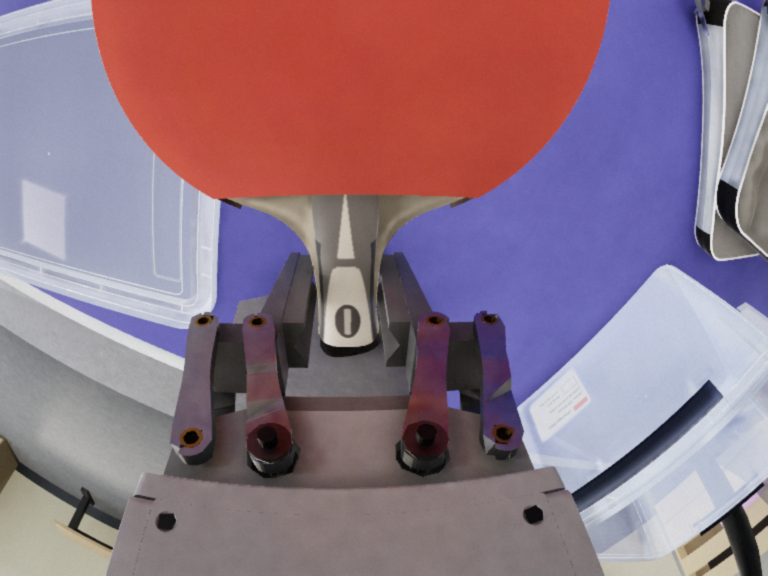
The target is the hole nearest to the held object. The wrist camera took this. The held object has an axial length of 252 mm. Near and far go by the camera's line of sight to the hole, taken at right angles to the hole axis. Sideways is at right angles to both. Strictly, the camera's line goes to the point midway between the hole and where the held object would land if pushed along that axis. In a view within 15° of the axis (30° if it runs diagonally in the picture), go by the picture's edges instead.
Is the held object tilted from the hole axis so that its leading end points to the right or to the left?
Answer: Left

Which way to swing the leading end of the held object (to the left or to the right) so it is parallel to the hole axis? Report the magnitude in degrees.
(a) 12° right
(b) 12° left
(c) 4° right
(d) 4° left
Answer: a

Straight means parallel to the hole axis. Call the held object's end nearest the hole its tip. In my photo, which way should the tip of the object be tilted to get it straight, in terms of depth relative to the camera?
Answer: Toward the camera

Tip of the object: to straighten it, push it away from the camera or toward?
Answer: Toward
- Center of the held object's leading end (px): [348, 329]
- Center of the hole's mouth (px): [351, 336]
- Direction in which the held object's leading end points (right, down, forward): [-0.06, 0.62, 0.78]
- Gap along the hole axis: 6.4 mm
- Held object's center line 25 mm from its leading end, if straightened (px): [335, 300]
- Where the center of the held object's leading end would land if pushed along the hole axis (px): [351, 336]
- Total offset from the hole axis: 0.1 mm
